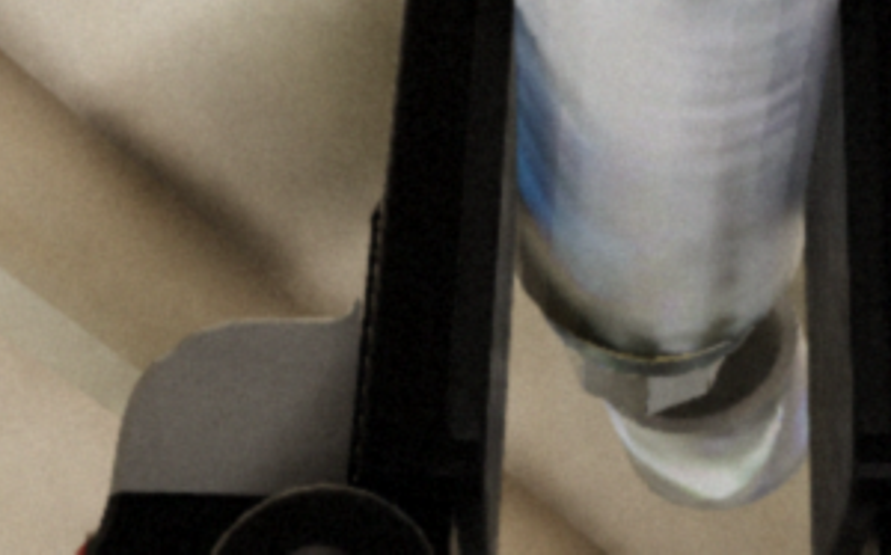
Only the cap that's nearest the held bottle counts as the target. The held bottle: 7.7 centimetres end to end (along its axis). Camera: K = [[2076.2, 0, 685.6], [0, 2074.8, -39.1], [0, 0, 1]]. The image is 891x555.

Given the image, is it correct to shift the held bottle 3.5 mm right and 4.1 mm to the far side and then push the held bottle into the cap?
Not yet. Swing the held bottle's back end 12° left and 9° to the far side, pivoting on its leading end. Then make that move, and slide it straight in.
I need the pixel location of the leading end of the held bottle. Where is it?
[645, 336]
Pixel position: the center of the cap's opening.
[693, 340]
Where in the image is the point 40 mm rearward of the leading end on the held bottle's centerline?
[668, 22]
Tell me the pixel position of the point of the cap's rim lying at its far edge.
[667, 272]
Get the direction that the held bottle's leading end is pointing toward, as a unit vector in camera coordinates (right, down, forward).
[-0.05, 0.64, 0.77]
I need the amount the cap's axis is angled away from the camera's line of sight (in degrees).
35°
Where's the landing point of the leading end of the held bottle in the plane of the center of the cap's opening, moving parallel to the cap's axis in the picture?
[667, 394]
